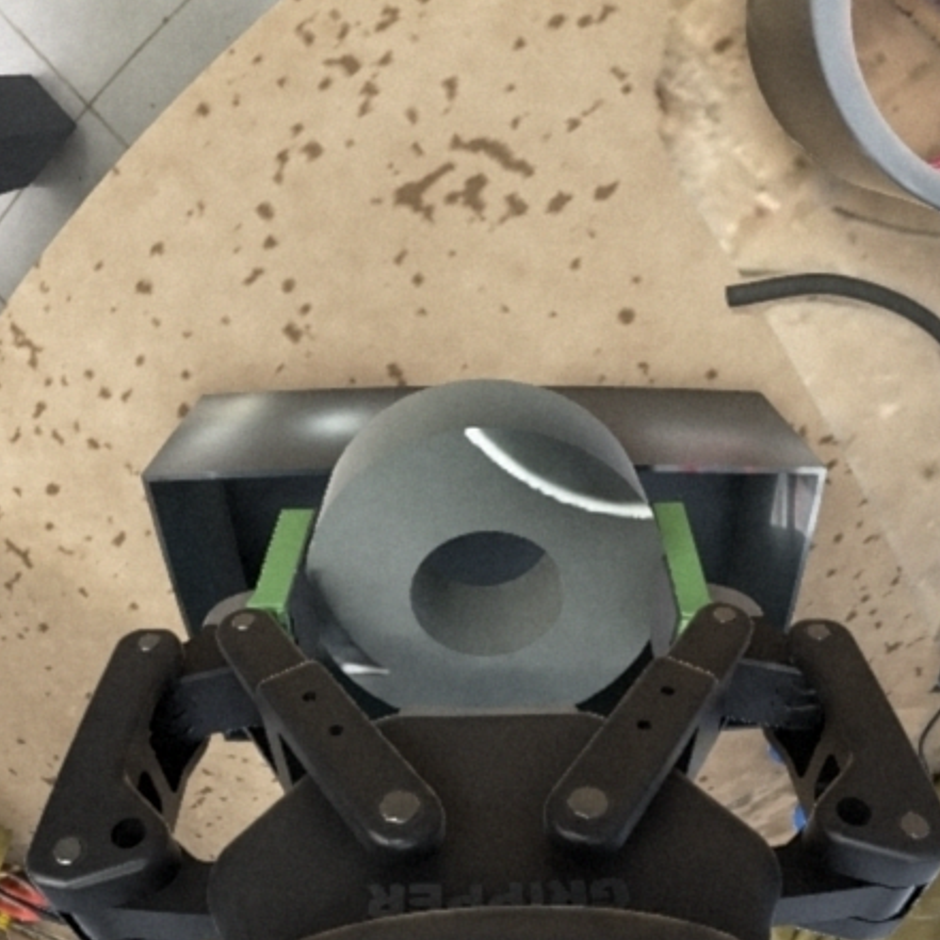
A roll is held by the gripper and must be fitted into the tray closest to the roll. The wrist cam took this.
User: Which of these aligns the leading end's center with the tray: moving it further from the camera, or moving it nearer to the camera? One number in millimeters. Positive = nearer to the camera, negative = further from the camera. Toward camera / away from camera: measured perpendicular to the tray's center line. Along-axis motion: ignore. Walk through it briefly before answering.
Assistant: Leading end at [483, 530], tray at [491, 622]
Gap along the axis ≈ 5.2 mm
Pushed straight in, it lands at [483, 519]
Its miss has a component of 102.6 px nearer to the camera
Scale that way ≈ 3.1 px/mm
Offset = 102.6 / 3.1 = 33.1 mm
Answer: -33.1
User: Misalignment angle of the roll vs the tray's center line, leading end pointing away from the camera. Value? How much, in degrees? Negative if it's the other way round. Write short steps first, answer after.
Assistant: If it were straight, the roll would be seen about 31° from end-on
It's seen about 31° from end-on
Its back end leans 31 - 31 = 0°
Answer: 0
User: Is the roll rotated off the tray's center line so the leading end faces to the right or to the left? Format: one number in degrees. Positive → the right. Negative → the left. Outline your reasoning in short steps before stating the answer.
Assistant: Leading end at [483, 530]
20 mm back along its center line: [486, 576]
If it were straight, that would be at [485, 576]
The difference has a component of 0.6 px to the right
At about 4.4 px/mm, that's 0.6 / 4.4 = 0.1 mm
Its back end leans asin(0.1 / 20) = 0° that way
Answer: 0
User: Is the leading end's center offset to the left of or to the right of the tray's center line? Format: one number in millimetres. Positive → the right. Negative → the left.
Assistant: -0.9
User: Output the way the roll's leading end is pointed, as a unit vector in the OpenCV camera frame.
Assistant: [-0.09, -0.55, 0.83]
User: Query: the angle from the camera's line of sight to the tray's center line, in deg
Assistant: 38°
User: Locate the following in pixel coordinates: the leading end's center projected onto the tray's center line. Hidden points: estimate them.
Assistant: [492, 634]
